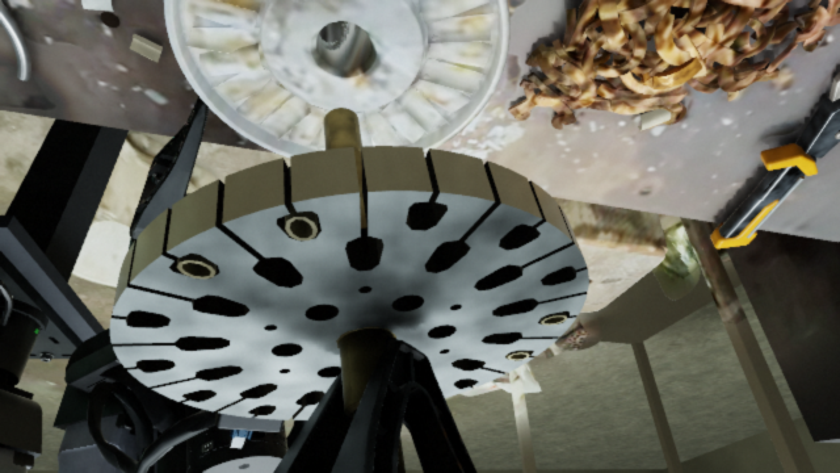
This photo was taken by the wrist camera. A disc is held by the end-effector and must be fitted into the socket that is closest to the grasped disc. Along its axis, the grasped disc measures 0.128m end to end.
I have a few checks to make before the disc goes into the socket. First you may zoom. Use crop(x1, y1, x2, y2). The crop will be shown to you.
crop(200, 0, 480, 280)
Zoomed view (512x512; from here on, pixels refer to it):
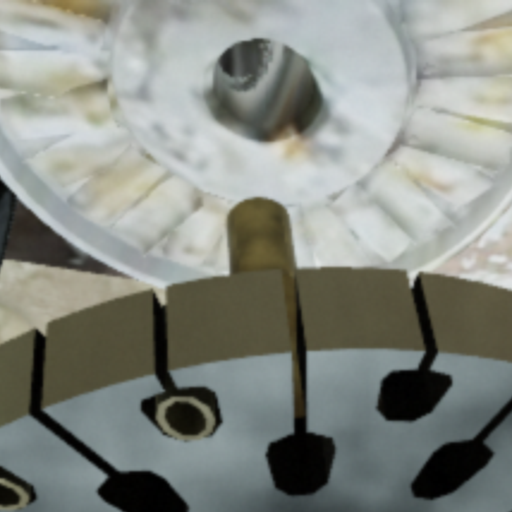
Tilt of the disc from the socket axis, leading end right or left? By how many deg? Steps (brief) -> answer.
Leading end at (258, 221)
50 mm back along its center line: (280, 415)
If it were straight, that would be at (245, 417)
The difference has a component of 34.3 px right
At about 5.76 px/mm, that's 34.3 / 5.76 = 6.0 mm
Its back end leans asin(6.0 / 50) = 7° that way, so its leading end points left
Final answer: left, 7°
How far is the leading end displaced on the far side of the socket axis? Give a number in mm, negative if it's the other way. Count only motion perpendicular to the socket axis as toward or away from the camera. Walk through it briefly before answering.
Leading end at (258, 221), socket at (262, 92)
Gap along the axis ≈ 33.4 mm
Pushed straight in, it lands at (264, 119)
Its miss has a component of 27.1 px away from the camera
Scale that way ≈ 3.85 px/mm
Offset = 27.1 / 3.85 = 7.0 mm
Final answer: 7.0
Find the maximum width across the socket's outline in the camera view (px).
117 px
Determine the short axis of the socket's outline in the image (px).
99 px
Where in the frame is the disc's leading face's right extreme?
(290, 222)
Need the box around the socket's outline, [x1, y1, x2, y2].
[204, 39, 320, 140]
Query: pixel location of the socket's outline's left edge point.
(203, 85)
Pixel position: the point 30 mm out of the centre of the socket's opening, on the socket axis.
(256, 183)
